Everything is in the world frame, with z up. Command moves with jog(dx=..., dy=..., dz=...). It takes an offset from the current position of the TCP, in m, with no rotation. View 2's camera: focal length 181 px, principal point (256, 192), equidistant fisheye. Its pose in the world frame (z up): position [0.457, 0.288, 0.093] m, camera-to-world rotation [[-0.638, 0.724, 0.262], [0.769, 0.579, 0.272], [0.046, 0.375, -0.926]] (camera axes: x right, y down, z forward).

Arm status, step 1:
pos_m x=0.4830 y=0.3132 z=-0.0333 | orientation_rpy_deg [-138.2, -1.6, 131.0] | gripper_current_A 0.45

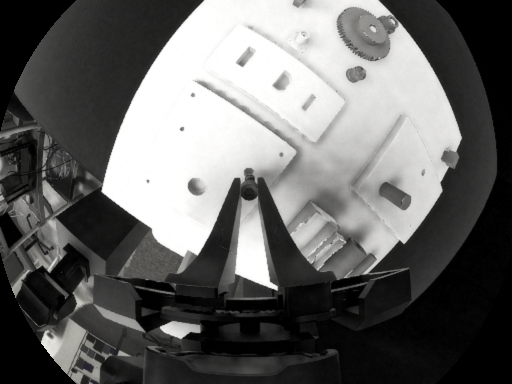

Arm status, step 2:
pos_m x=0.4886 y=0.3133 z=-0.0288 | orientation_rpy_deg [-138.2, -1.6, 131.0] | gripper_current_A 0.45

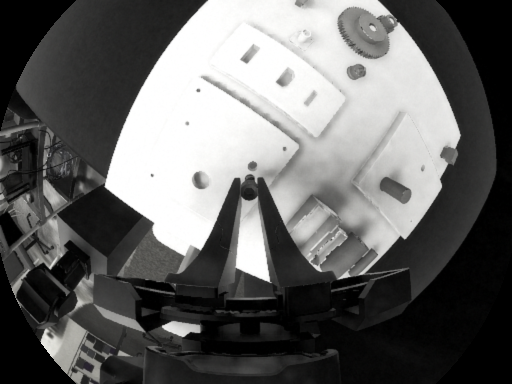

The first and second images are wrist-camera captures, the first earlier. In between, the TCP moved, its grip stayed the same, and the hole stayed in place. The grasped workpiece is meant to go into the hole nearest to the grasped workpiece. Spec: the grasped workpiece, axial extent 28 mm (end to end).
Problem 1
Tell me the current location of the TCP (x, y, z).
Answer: x=0.4886 y=0.3133 z=-0.0288
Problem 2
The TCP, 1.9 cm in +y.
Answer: jog(dx=0.0000, dy=0.0190, dz=0.0000)
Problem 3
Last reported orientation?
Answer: [-138.2, -1.6, 131.0]
